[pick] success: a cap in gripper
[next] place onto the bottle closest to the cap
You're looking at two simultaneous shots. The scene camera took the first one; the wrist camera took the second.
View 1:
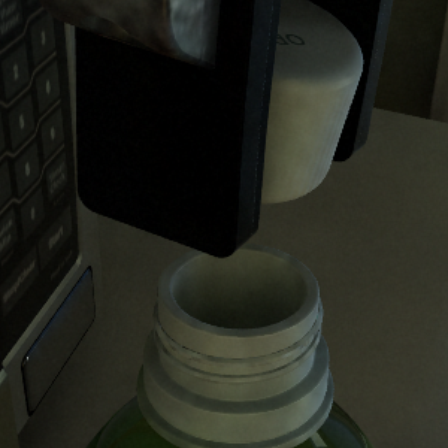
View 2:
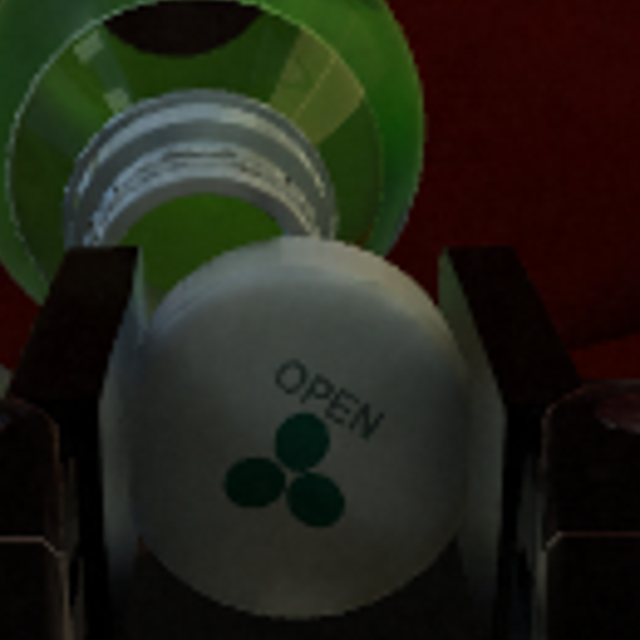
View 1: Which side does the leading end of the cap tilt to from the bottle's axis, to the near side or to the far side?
Far side
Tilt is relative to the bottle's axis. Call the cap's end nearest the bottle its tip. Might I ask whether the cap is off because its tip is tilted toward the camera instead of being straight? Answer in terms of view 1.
No
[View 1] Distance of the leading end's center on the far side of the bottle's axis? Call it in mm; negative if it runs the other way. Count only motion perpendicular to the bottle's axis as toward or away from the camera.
-6.3
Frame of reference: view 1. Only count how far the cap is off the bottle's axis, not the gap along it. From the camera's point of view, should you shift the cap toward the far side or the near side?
The far side
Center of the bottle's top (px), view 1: [239, 286]
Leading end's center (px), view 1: [217, 141]
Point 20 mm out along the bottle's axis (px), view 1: [242, 172]
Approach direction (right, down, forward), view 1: [-0.08, 0.77, 0.63]
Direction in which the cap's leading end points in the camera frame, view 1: [-0.30, 0.73, 0.62]
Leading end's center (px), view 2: [296, 398]
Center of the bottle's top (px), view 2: [205, 286]
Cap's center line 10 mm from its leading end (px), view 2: [297, 427]
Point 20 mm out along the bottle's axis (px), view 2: [212, 364]
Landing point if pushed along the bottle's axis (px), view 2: [273, 284]
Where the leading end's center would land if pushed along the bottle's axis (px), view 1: [215, 310]
